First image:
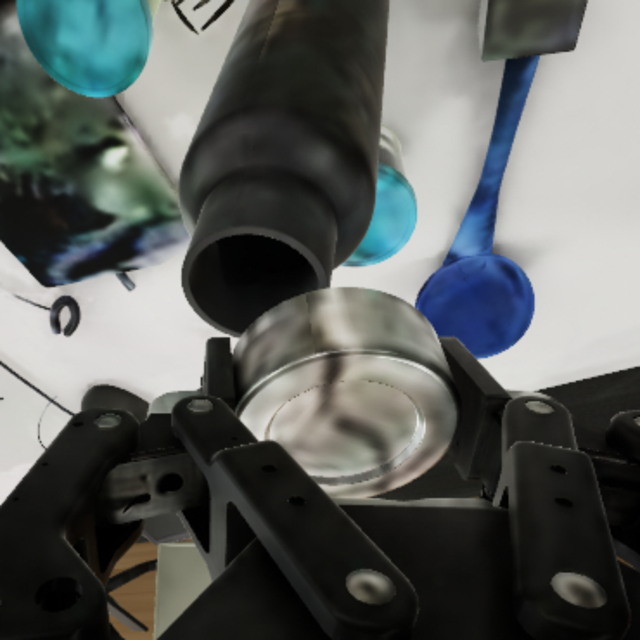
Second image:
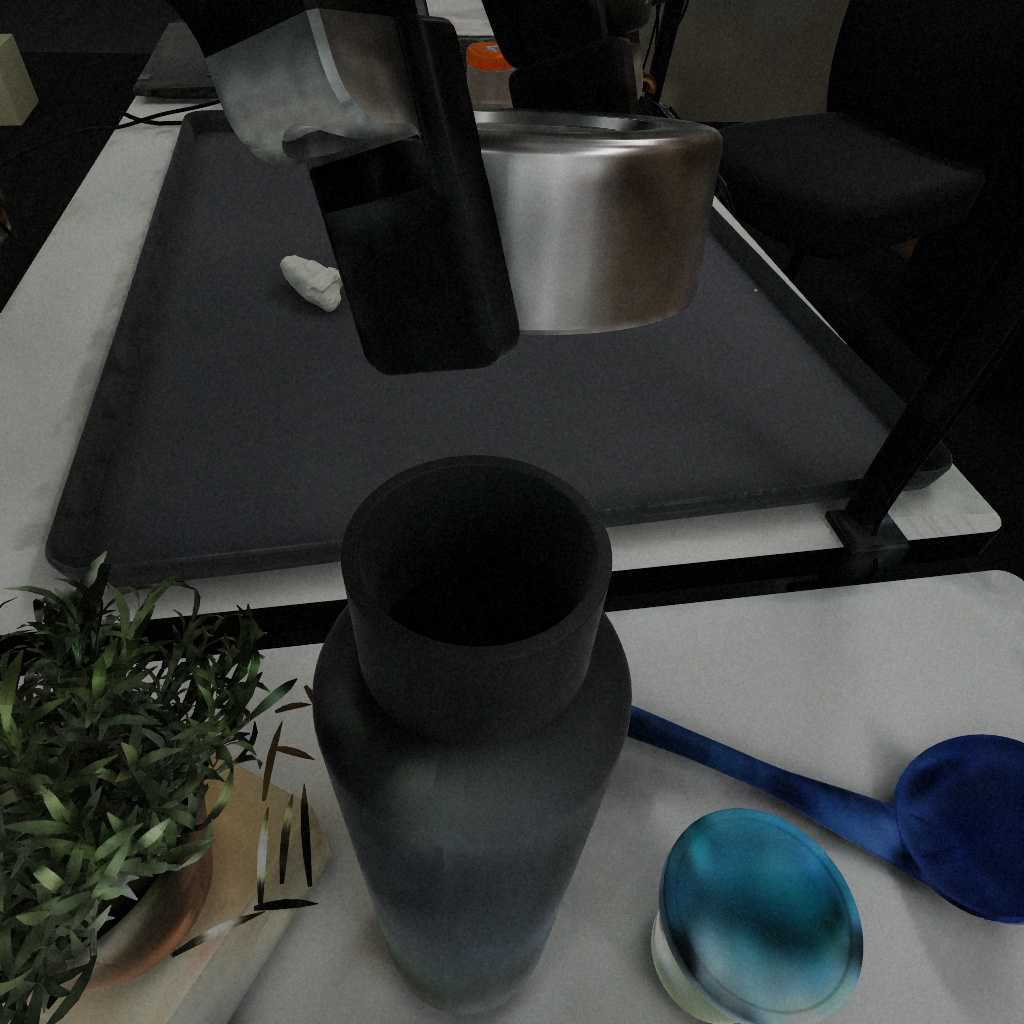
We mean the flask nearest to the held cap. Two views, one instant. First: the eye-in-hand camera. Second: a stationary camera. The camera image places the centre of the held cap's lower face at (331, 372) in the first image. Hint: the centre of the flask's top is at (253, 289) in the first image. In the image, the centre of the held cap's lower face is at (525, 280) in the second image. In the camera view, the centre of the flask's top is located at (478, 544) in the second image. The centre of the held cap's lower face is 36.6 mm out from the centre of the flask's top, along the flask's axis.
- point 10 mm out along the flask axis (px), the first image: (248, 311)
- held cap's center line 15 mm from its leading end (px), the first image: (338, 413)
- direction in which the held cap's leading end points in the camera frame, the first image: [0.01, -0.73, 0.69]
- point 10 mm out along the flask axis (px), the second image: (479, 505)
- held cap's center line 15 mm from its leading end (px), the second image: (528, 181)
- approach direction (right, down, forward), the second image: [-0.05, 0.69, 0.72]
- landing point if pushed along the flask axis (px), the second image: (513, 446)
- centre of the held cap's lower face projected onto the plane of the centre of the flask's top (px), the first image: (340, 282)
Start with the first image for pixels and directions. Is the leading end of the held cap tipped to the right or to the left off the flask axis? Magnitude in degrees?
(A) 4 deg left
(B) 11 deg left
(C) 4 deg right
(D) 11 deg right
B
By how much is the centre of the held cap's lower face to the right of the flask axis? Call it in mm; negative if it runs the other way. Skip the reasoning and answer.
26.5
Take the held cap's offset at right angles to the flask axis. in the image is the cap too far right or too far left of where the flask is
too far right
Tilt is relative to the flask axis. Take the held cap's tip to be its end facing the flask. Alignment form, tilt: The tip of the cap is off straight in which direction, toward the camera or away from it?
The tip is off straight by 8° away from the camera.
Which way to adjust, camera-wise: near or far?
Far.
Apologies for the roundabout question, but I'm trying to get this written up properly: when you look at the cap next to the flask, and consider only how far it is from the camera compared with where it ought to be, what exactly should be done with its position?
Move it farther from the camera
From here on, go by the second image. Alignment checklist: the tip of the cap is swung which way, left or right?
right
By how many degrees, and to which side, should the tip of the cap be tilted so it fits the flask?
2° to the left
